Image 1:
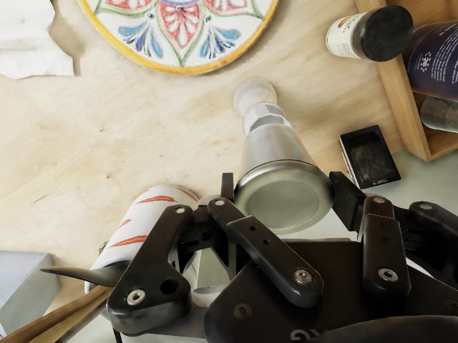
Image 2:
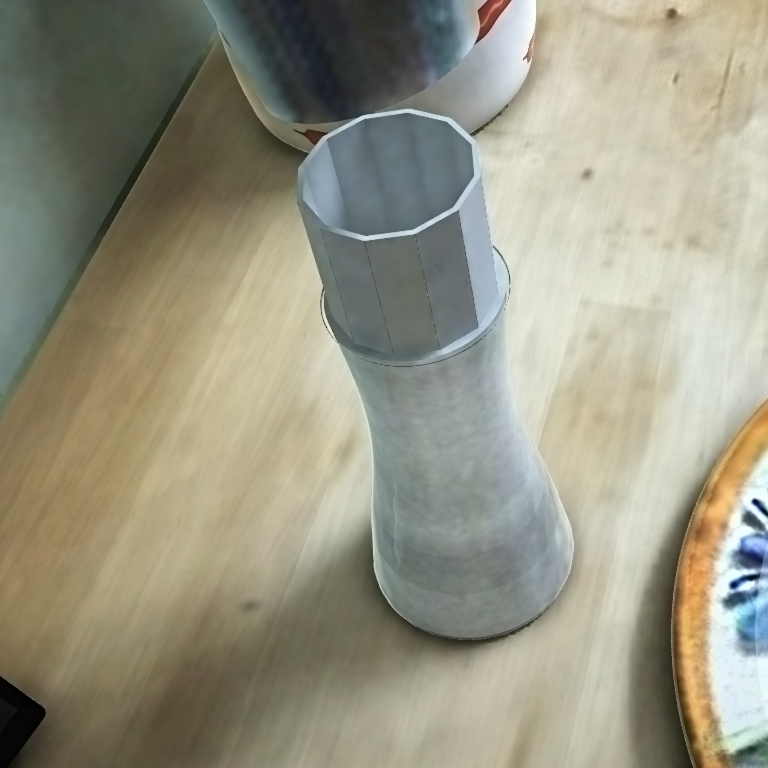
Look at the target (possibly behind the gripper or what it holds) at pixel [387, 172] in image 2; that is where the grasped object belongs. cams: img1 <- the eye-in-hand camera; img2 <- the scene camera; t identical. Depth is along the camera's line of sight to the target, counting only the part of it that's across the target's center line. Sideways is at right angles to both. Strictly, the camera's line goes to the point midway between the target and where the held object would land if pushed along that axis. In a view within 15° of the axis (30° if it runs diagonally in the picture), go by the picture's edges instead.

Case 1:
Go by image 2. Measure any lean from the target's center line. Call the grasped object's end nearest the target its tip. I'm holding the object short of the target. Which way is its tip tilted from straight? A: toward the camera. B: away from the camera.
A

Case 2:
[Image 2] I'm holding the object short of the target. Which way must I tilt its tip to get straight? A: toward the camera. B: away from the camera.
B

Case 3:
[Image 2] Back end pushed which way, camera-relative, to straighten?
Toward the camera.

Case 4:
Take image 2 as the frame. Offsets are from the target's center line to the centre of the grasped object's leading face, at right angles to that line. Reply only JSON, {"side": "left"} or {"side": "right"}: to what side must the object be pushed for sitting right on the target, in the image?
{"side": "left"}

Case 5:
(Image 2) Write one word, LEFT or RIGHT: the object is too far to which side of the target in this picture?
RIGHT

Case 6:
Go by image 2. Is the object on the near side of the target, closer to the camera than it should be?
No

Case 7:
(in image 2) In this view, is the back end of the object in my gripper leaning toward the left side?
Yes

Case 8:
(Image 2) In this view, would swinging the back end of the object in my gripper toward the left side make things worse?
Yes
